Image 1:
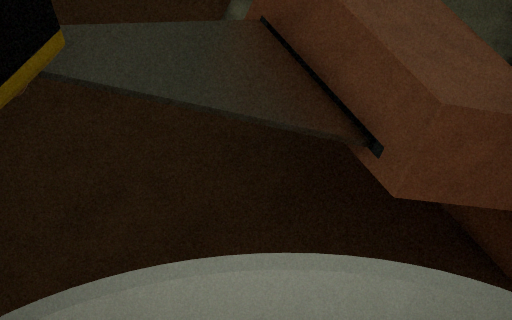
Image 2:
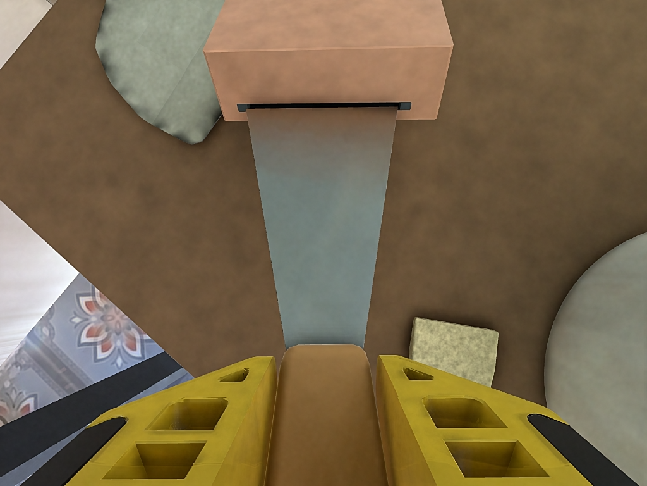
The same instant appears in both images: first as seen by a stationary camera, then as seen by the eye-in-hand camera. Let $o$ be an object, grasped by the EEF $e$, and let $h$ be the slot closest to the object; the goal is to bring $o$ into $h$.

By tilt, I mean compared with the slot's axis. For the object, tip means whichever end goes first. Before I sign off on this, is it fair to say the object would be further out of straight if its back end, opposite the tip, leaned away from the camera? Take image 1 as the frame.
No

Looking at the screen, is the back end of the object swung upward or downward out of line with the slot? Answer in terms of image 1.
downward

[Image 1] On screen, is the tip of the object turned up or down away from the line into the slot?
up

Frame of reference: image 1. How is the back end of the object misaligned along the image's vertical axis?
Tilted down

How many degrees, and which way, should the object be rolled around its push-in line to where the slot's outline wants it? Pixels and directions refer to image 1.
2° counterclockwise.
